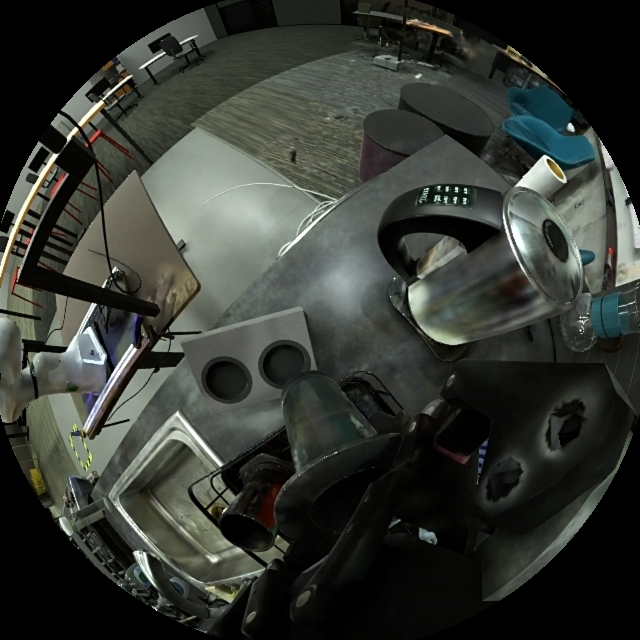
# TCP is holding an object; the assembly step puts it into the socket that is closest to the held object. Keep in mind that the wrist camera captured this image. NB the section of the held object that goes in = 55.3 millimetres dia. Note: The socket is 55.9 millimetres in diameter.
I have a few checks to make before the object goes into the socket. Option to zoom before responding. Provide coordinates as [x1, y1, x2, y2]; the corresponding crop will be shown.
[180, 280, 450, 550]
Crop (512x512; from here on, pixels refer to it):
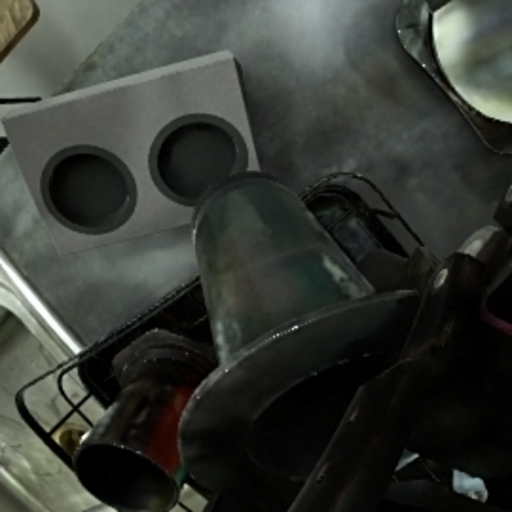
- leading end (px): [248, 224]
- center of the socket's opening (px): [198, 162]
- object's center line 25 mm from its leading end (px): [259, 249]
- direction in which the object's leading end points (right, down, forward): [-0.23, -0.12, 0.97]
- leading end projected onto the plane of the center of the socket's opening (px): [219, 154]
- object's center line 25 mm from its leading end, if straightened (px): [260, 253]
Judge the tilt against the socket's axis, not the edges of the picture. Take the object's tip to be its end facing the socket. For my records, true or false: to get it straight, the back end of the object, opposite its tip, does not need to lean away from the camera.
False
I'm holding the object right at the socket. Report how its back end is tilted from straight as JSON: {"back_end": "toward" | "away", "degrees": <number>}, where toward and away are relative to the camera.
{"back_end": "toward", "degrees": 6}
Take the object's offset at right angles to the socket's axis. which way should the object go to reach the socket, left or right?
left
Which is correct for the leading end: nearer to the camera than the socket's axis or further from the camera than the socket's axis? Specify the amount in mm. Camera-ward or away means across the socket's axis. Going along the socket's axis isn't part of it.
nearer, 0.8 mm
